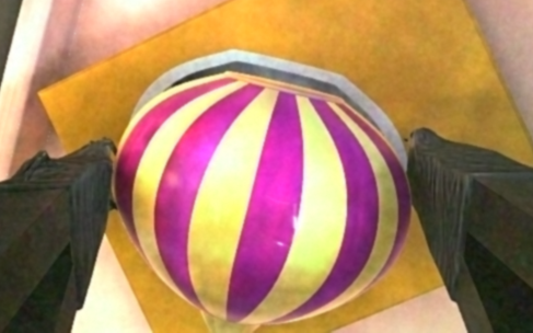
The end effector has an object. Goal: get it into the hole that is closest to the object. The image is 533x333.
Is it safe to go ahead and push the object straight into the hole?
No. Tilt the object's back end 7° left, pivoting on its leading end. Then push it straight in.
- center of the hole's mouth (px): x=262, y=167
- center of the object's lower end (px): x=258, y=192
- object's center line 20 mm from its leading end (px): x=265, y=216
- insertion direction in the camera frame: [0.12, -0.08, 0.99]
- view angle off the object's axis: 12°
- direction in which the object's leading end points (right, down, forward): [0.01, -0.05, 1.00]
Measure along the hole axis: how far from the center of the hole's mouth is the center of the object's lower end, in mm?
Can't tell exactly from nearly end-on: about 19 to 38 mm. A look from the side would settle it.
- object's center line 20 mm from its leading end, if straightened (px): x=251, y=219
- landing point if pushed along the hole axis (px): x=264, y=166
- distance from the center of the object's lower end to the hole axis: 0 mm
